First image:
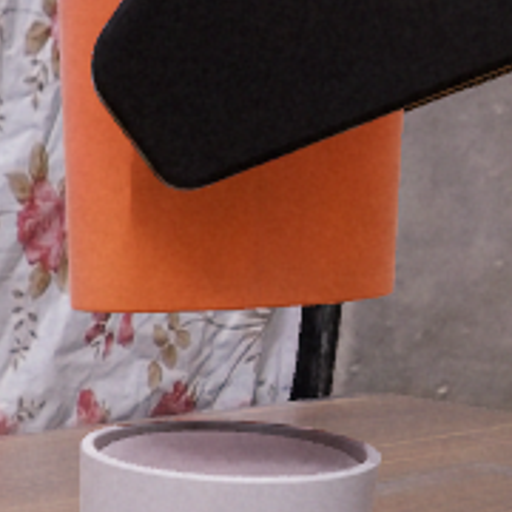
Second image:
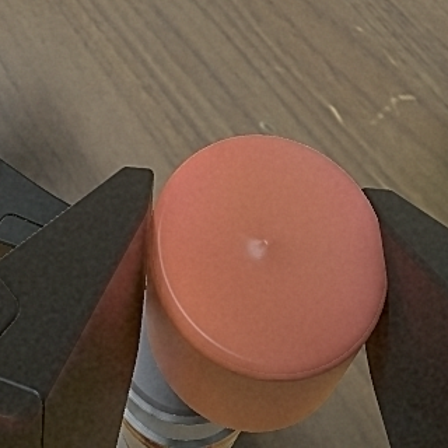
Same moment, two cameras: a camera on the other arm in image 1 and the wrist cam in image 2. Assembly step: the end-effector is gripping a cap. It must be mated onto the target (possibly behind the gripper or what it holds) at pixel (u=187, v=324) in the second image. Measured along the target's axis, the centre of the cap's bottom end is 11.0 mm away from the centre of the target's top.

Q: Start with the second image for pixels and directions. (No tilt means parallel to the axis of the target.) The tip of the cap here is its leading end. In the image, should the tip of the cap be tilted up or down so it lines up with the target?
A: up

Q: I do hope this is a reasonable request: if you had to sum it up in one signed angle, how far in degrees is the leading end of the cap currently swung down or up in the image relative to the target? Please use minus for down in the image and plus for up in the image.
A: -4°
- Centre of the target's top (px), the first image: (227, 444)
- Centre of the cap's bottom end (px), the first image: (227, 299)
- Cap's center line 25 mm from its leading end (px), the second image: (268, 240)
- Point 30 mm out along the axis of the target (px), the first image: (261, 30)

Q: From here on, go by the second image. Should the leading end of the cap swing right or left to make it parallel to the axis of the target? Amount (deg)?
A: Right, 1°
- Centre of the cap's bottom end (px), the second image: (247, 312)
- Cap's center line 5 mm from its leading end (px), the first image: (227, 238)

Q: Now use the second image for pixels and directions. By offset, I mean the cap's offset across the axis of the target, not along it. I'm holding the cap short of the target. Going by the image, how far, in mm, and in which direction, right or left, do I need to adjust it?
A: 7.7 mm, left

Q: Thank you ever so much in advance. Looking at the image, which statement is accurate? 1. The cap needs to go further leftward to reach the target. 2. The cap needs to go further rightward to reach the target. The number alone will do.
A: 1
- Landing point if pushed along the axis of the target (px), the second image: (240, 330)
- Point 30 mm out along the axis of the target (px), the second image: (194, 266)

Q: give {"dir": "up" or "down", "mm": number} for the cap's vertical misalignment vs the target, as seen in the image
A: {"dir": "down", "mm": 0.7}

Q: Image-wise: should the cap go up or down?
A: Up
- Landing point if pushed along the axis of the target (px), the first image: (217, 427)
